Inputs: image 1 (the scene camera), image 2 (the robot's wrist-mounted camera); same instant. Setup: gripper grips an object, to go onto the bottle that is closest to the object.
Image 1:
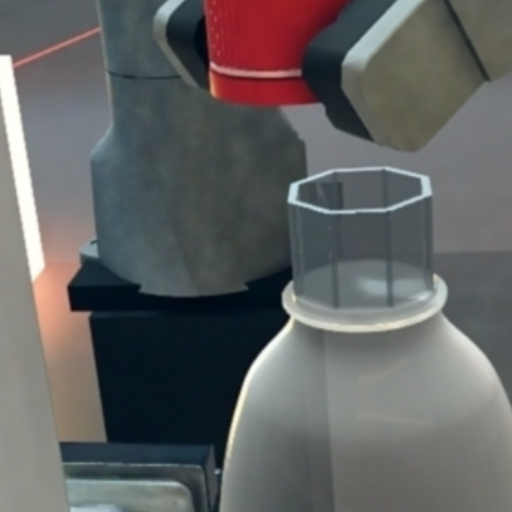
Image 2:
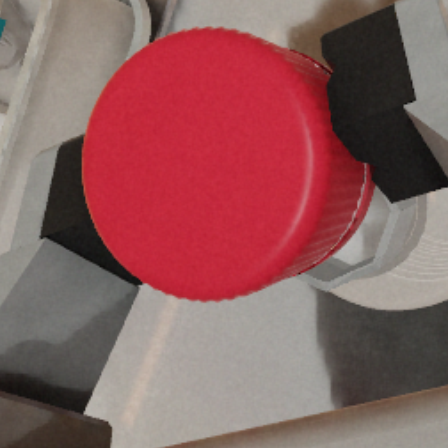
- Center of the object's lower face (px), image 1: [306, 84]
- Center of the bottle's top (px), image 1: [358, 189]
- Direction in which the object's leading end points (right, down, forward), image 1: [0.10, 0.92, 0.37]
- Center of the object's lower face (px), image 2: [266, 162]
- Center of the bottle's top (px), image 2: [322, 212]
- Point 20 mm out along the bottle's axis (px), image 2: [278, 225]
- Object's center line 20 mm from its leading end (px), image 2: [197, 163]
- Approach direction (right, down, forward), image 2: [0.32, 0.03, 0.95]
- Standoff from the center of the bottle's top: 0.0200 m
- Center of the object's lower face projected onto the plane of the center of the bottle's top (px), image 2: [312, 160]
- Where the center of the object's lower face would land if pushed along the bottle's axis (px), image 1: [314, 199]
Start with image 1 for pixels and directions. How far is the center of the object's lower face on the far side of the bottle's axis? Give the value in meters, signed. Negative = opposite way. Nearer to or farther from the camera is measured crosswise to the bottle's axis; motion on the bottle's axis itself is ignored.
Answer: -0.0043
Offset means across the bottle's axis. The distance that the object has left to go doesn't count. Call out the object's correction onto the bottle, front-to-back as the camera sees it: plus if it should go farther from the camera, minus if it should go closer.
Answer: +4.3 mm
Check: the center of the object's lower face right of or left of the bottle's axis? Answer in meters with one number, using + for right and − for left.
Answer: -0.0078
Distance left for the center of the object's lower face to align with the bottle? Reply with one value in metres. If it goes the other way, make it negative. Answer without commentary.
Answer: -0.0078
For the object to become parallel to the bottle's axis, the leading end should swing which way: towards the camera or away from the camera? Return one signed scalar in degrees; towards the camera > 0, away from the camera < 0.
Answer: 0
